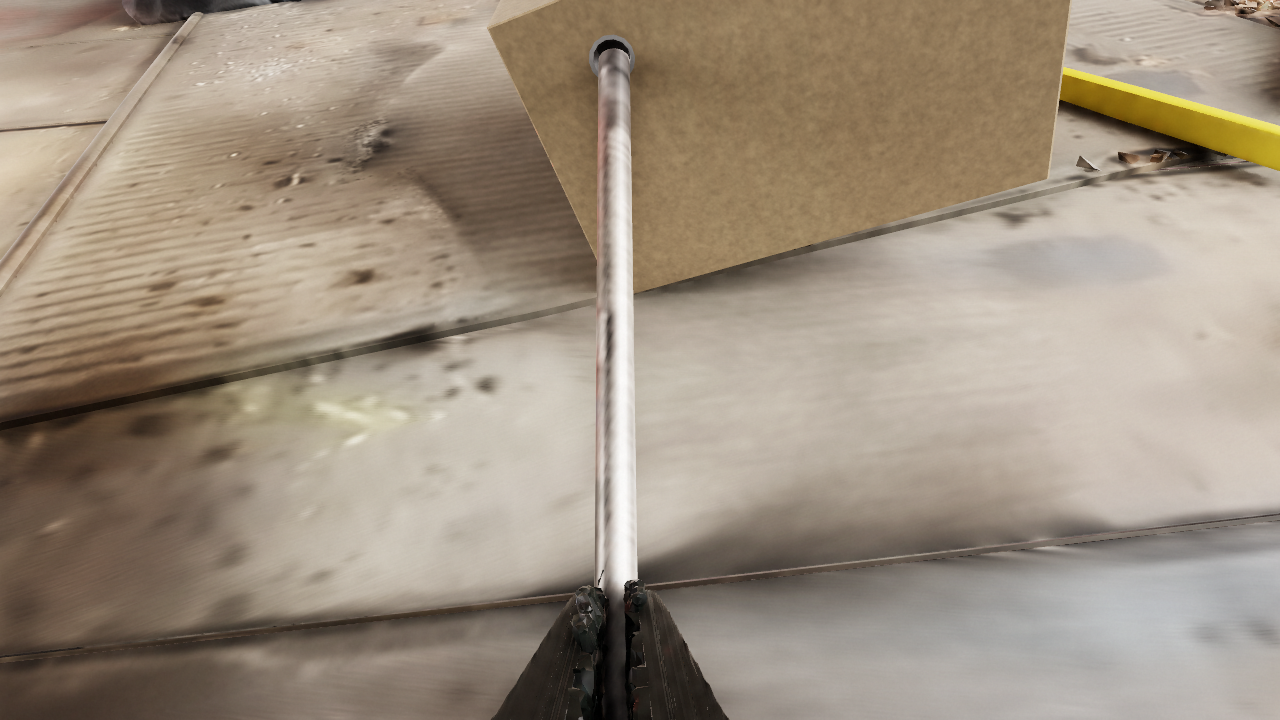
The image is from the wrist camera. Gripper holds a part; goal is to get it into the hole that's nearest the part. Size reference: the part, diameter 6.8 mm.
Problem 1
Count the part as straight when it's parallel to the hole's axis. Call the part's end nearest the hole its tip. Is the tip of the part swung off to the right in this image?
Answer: No.

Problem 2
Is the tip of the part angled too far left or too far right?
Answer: Too far left

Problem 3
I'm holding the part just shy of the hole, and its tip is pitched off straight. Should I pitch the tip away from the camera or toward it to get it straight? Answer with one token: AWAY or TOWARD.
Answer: AWAY
